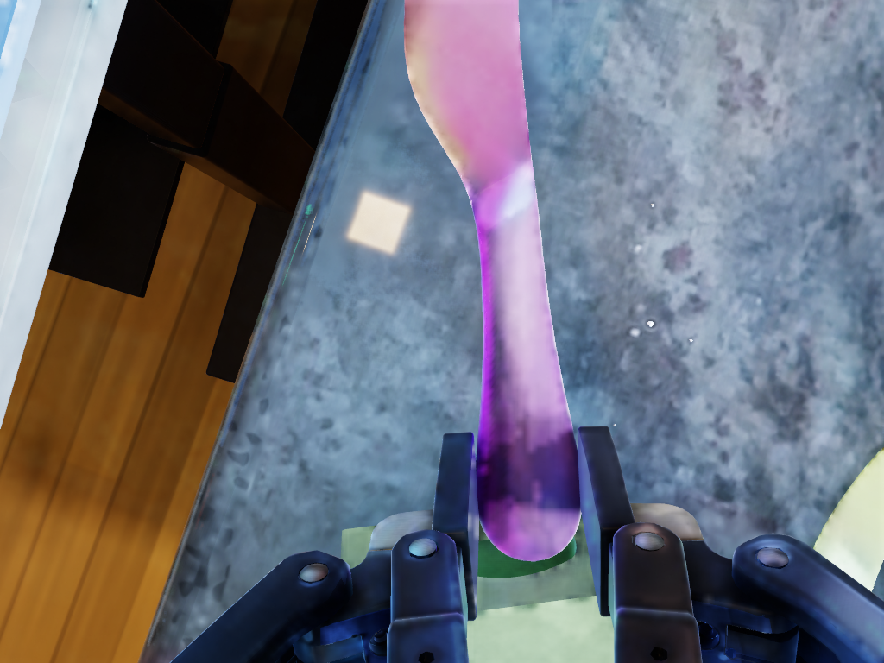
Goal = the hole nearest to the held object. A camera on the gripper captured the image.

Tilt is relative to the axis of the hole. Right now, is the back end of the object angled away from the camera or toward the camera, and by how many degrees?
Away from the camera, 14 degrees
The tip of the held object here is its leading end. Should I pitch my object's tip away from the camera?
Yes.
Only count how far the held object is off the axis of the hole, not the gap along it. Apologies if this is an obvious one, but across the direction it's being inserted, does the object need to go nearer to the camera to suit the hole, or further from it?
further
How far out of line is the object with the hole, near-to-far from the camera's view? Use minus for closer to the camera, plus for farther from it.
-5.1 mm
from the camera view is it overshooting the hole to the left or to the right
to the right
